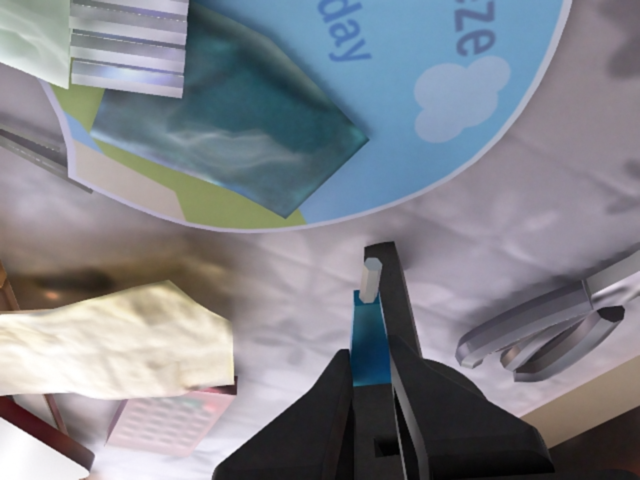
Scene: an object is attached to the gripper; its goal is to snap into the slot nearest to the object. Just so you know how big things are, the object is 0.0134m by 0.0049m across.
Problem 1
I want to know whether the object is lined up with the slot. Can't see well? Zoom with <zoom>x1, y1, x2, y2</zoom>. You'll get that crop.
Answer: <zoom>270, 220, 520, 470</zoom>
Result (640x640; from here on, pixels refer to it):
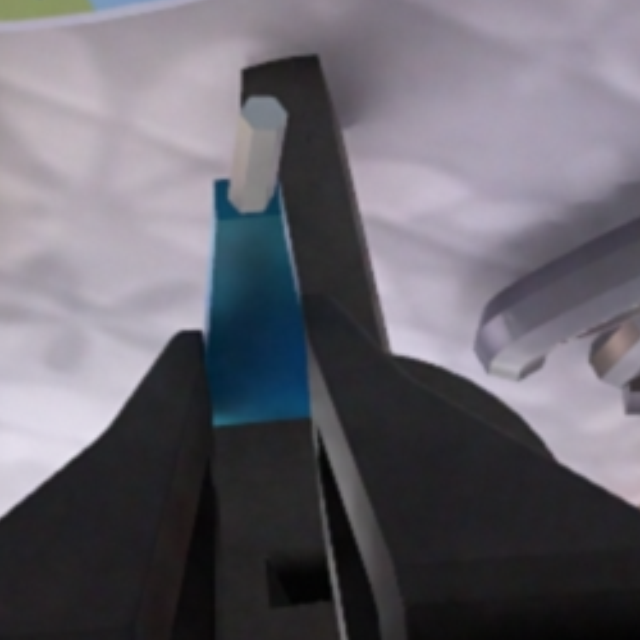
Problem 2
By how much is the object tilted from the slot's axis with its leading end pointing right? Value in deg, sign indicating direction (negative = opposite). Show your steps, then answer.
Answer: Leading end at (259, 405)
50 mm back along its center line: (249, 130)
If it were straight, that would be at (141, 144)
The difference has a component of 104.0 px right
At about 10.79 px/mm, that's 104.0 / 10.79 = 9.6 mm
Its back end leans asin(9.6 / 50) = 11° that way, so its leading end points left
Answer: -11
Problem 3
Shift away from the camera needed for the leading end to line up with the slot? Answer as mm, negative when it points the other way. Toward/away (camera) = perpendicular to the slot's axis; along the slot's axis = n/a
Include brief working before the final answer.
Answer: Leading end at (259, 405), slot at (330, 571)
Gap along the axis ≈ 27.1 mm
Pushed straight in, it lands at (306, 510)
Its miss has a component of 65.3 px farther from the camera
Scale that way ≈ 7.54 px/mm
Offset = 65.3 / 7.54 = 8.7 mm
Answer: -8.7
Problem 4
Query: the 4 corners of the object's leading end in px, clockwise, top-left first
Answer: (200, 389), (316, 384), (320, 422), (201, 427)
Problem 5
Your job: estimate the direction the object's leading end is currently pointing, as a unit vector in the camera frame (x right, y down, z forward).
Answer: [0.08, 0.66, 0.74]
